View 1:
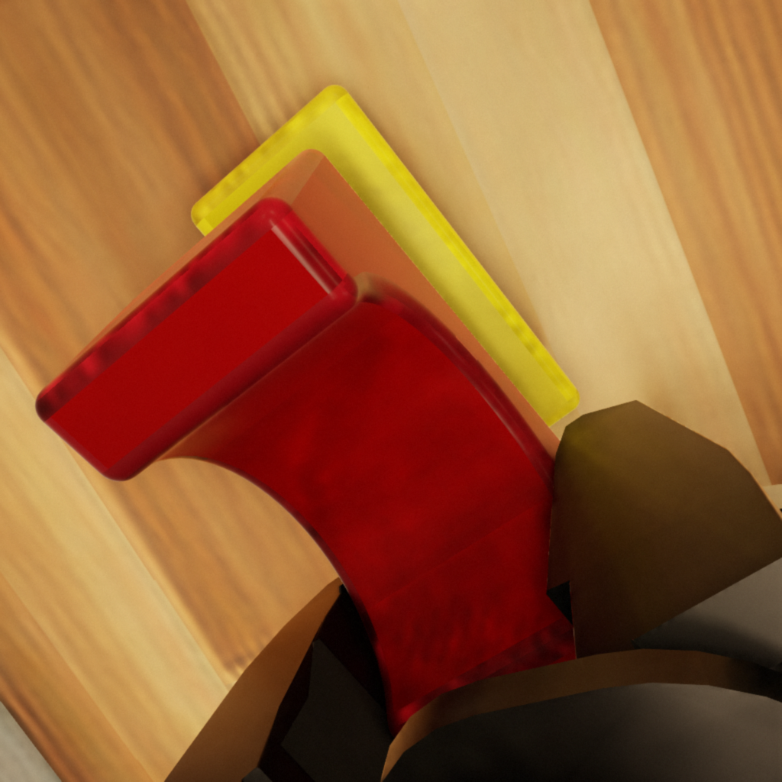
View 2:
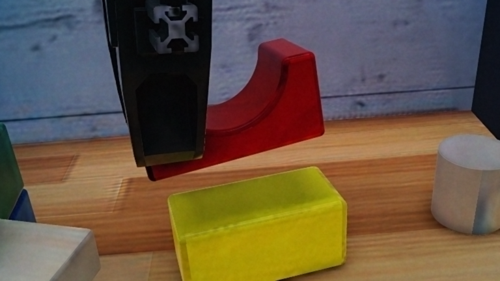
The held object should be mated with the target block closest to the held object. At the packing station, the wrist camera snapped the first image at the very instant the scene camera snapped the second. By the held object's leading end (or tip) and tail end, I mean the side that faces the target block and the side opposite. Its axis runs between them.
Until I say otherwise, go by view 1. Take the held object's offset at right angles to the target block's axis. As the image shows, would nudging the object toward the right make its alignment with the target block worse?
No

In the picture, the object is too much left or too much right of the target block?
Too much left

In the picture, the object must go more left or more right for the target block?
More right

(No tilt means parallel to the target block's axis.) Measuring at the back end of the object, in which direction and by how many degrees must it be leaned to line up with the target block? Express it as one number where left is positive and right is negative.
-1.6°

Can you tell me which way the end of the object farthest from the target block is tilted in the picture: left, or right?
Left

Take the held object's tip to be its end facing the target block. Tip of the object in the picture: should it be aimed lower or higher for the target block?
lower

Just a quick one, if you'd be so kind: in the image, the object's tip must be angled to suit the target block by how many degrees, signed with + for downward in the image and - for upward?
+7.6°

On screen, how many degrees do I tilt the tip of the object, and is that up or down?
7.6°, down

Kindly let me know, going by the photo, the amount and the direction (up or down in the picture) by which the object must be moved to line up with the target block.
Up, 8.0 mm

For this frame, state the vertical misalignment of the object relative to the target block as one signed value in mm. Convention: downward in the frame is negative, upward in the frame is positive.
-8.0 mm
